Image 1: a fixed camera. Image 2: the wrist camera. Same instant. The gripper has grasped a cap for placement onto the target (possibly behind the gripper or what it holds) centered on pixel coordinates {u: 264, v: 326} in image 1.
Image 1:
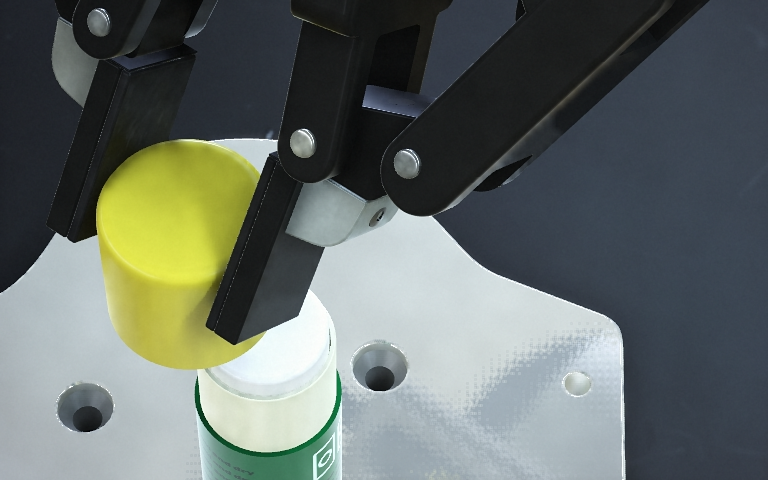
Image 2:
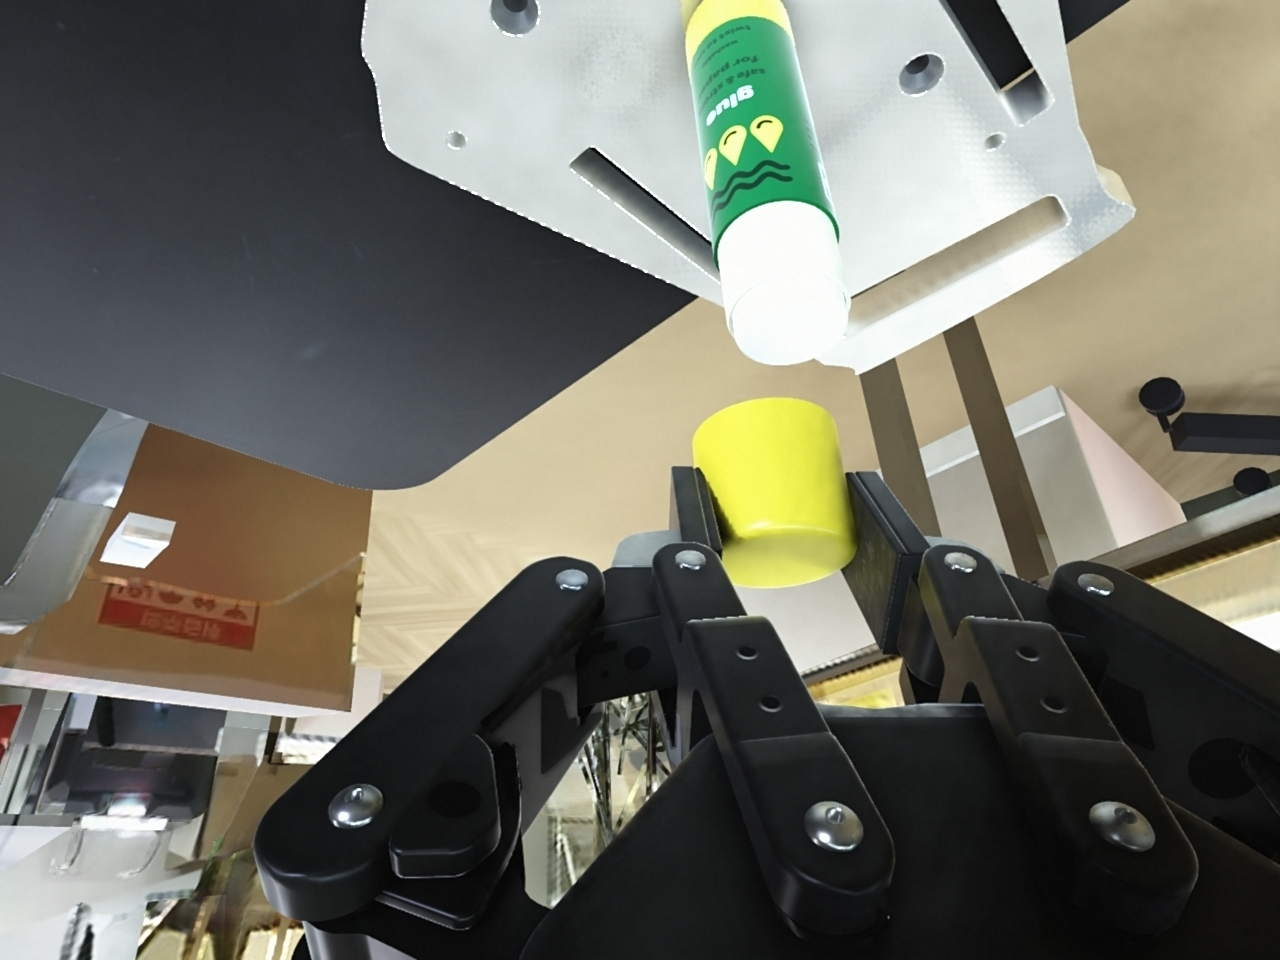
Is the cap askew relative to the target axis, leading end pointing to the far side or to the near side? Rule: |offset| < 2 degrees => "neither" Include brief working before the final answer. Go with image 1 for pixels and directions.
Leading end at (192, 297)
20 mm back along its center line: (186, 236)
If it were straight, that would be at (187, 237)
The difference has a component of 1.0 px to the far side
At about 4.75 px/mm, that's 1.0 / 4.75 = 0.2 mm
Its back end leans asin(0.2 / 20) = 1° that way, so its leading end points to the near side
So: neither

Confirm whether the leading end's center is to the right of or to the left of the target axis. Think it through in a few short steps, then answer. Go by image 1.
Leading end at (192, 297), target at (264, 326)
Gap along the axis ≈ 19.6 mm
Pushed straight on, it lands at (198, 351)
Its miss has a component of 68.3 px left
Scale that way ≈ 5.27 px/mm
Offset = 68.3 / 5.27 = 13.0 mm
So: Left

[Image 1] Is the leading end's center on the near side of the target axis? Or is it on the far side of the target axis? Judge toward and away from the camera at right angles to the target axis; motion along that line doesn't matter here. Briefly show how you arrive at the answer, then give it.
Image 1: leading end at (192, 297), target at (264, 326)
Image 2: leading end at (763, 438), target at (791, 332)
Let g be the gap along the axis, d the offset away from image 1's camera, and s the offset to the right in image 1
s ≈ -13.0 mm
In image 1 it looks 6.0 mm out along the axis: 0.51 g + 0.86 d + 0.02 s = 6.0
In image 2 it looks 21.2 mm out along the axis: 0.78 g - 0.57 d - 0.26 s = 21.2
Solving: g = 19.6 mm, d = -4.4 mm
So: Near side
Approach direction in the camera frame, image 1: [-0.01, 0.54, 0.84]
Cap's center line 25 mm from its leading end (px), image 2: (777, 541)
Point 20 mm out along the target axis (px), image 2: (805, 407)
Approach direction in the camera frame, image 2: [-0.05, -0.87, 0.49]
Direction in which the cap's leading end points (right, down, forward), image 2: [-0.04, -0.87, 0.50]
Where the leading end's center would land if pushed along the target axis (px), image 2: (752, 366)

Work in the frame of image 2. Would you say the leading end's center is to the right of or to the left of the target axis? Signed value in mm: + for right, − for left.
-9.6

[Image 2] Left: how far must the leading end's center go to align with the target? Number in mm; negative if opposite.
-9.6
